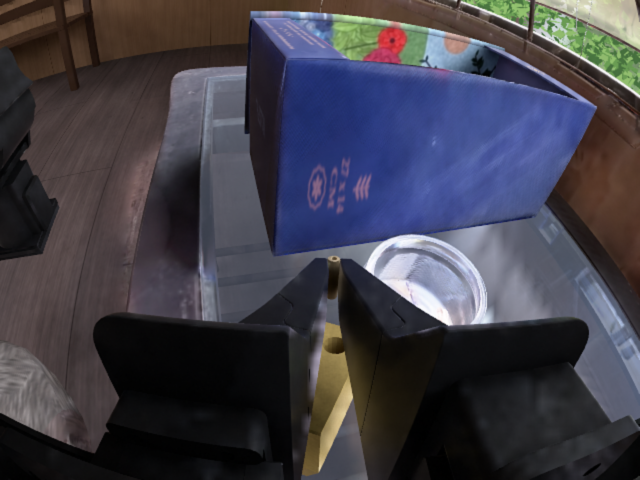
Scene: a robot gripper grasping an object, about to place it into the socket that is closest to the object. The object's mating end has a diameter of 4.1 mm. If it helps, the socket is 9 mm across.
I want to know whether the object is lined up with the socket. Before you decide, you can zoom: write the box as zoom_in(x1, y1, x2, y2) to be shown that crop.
zoom_in(270, 230, 420, 380)
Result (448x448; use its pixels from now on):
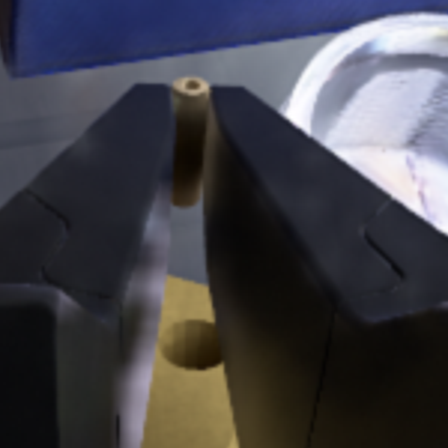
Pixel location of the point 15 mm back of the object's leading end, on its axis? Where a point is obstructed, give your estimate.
(190,89)
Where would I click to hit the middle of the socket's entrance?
(195,344)
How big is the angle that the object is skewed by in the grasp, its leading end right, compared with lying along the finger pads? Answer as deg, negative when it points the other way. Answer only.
0
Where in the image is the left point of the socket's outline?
(158,342)
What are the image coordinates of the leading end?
(183,198)
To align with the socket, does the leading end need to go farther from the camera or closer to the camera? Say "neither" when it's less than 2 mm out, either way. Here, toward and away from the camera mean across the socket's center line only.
closer
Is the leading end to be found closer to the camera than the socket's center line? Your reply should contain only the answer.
no
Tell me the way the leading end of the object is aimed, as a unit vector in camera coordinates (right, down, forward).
[-0.04, 0.89, 0.46]
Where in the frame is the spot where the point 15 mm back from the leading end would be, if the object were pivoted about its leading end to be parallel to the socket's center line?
(188,88)
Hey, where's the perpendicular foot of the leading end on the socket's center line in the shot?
(203,229)
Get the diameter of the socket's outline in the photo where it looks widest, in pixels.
74 px
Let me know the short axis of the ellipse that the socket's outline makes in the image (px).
51 px
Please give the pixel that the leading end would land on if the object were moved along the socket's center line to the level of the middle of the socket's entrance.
(177,312)
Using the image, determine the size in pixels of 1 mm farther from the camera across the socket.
5.6
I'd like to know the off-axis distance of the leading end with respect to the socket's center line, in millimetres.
6 mm
